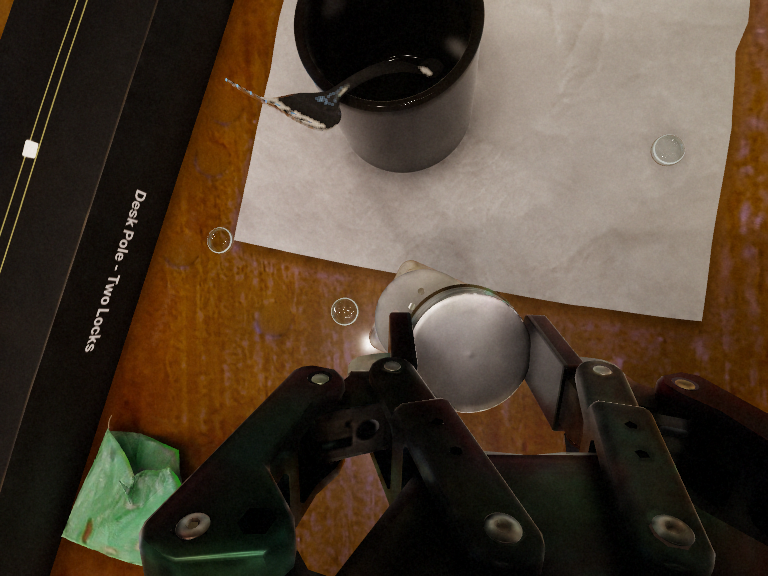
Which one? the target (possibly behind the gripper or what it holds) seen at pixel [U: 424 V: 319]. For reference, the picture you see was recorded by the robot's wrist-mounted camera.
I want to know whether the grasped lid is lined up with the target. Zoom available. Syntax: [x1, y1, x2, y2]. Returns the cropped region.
[300, 190, 610, 500]
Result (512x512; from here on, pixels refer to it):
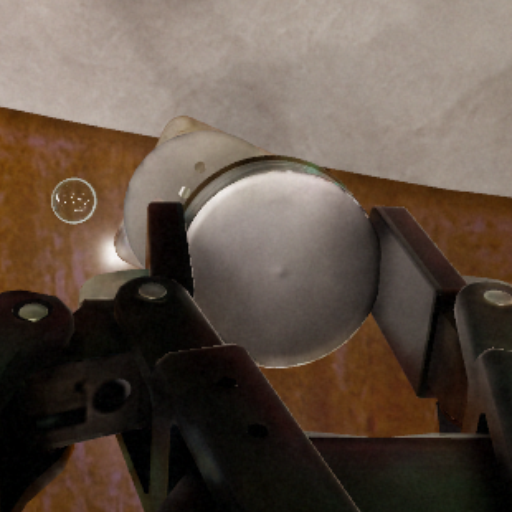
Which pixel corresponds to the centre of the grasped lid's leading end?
[269, 254]
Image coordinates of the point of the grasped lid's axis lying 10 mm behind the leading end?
[277, 267]
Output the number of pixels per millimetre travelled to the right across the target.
4.1
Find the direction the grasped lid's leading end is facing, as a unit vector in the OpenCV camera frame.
[-0.02, -0.17, 0.99]
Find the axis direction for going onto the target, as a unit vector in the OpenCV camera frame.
[0.12, 0.06, 0.99]
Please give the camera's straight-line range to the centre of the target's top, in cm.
19.5 cm
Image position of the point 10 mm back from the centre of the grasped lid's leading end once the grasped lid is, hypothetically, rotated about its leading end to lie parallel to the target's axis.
[270, 256]
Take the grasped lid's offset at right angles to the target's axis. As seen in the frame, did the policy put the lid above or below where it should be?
Below
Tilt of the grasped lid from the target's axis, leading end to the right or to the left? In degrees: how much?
8.1° left
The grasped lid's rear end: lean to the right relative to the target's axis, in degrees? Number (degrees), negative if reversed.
8.1
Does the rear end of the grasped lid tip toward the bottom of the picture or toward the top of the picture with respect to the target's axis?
Down
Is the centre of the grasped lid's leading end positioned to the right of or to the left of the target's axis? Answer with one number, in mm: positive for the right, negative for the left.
14.4
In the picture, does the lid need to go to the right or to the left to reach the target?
It needs to go to the left.
